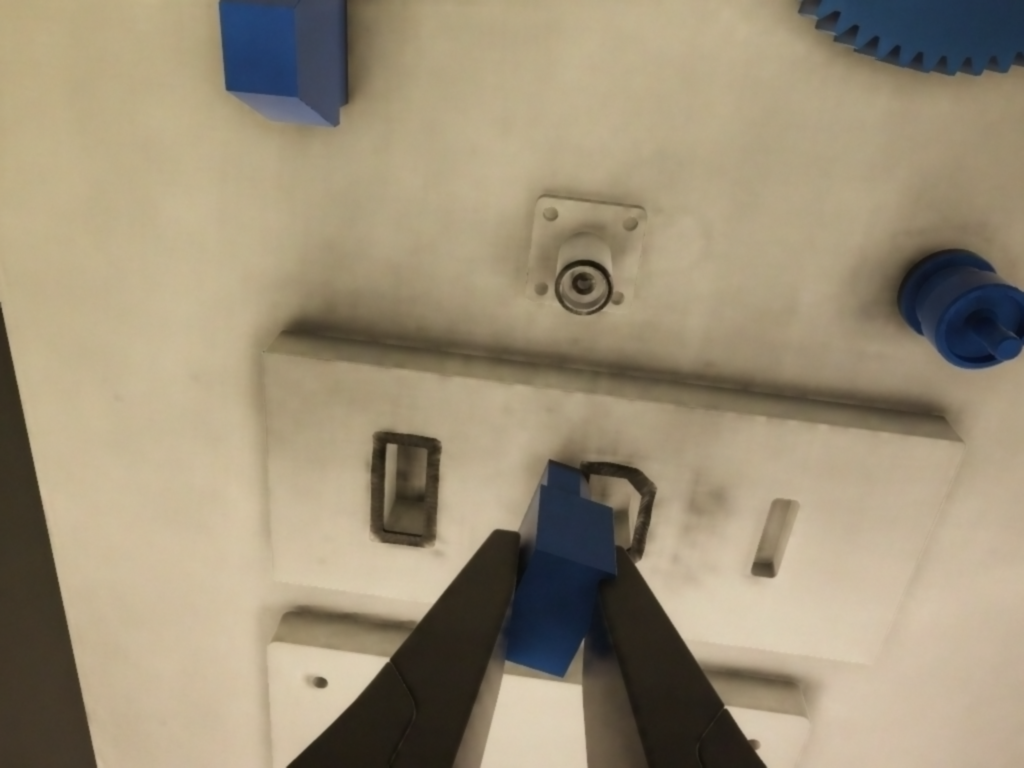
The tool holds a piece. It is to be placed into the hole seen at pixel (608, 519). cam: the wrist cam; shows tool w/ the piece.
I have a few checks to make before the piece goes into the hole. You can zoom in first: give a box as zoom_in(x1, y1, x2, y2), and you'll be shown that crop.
zoom_in(380, 390, 680, 690)
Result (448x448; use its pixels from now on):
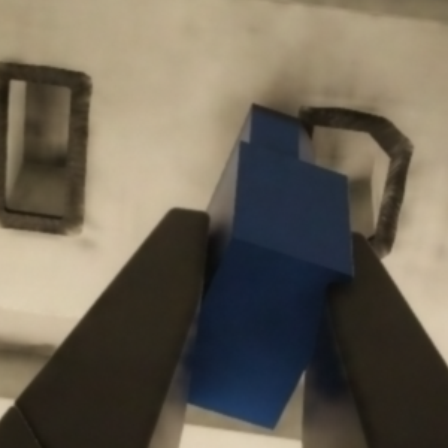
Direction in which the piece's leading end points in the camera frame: [0.08, -0.45, 0.89]
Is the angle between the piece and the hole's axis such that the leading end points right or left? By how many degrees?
Left, 1 degree
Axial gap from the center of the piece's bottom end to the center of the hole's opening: 3 mm
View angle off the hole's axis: 36 degrees
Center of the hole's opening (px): (341, 193)
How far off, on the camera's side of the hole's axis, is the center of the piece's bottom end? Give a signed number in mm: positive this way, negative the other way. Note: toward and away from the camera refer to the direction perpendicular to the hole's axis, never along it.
5
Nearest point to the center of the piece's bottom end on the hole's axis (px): (342, 211)
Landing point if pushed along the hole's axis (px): (263, 157)
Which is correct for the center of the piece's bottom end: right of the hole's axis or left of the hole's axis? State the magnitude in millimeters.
Left, 9 mm
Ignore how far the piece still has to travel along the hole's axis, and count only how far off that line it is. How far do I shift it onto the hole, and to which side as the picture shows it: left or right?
9 mm to the right
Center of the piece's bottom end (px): (262, 175)
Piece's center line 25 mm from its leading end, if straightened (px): (251, 328)
